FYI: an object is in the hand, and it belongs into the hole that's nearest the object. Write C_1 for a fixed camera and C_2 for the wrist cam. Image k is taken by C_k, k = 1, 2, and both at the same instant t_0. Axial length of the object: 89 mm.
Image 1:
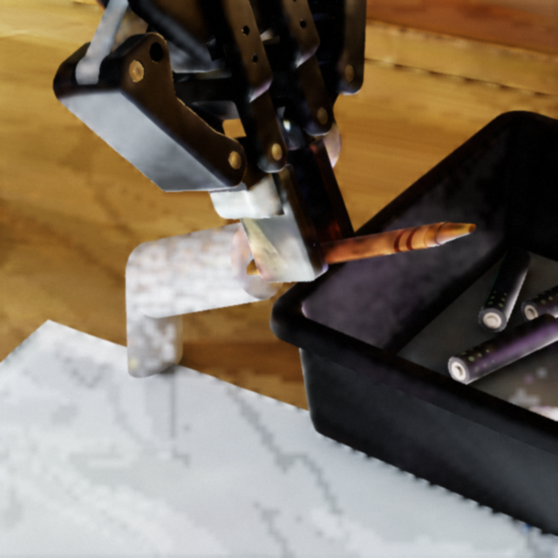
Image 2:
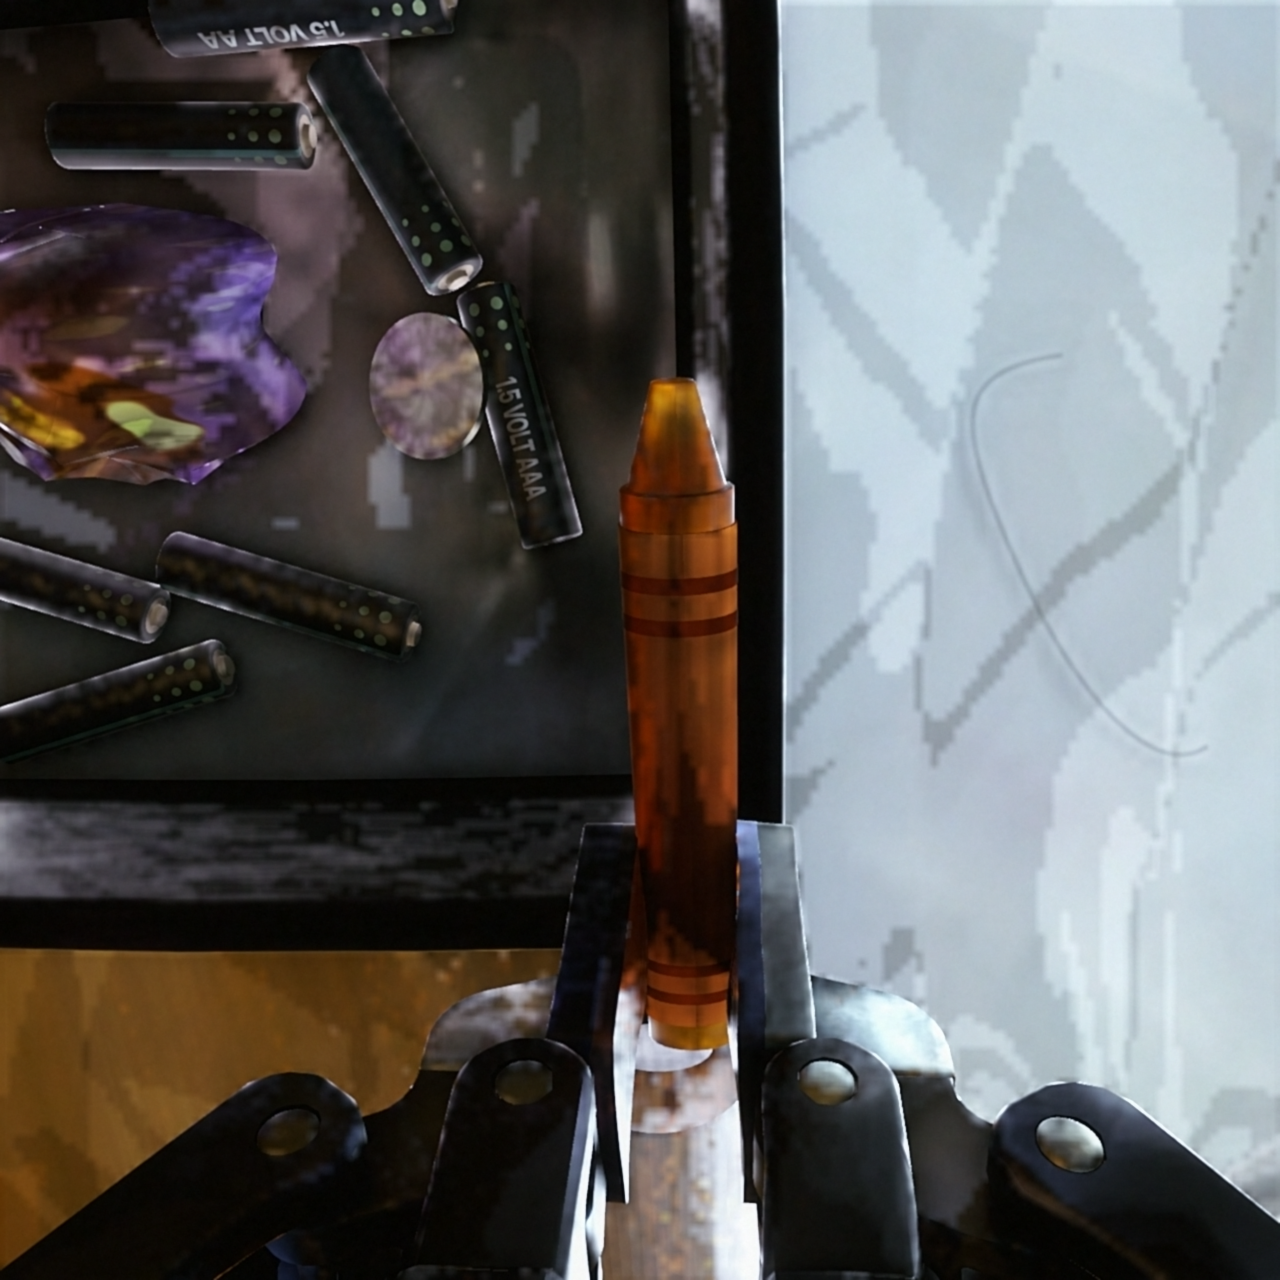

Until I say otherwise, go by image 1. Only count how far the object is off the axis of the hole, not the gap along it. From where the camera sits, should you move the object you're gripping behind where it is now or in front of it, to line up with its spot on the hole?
Behind
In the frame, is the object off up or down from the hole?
down
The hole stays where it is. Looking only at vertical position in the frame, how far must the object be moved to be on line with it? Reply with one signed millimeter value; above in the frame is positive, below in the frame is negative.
+1.6 mm
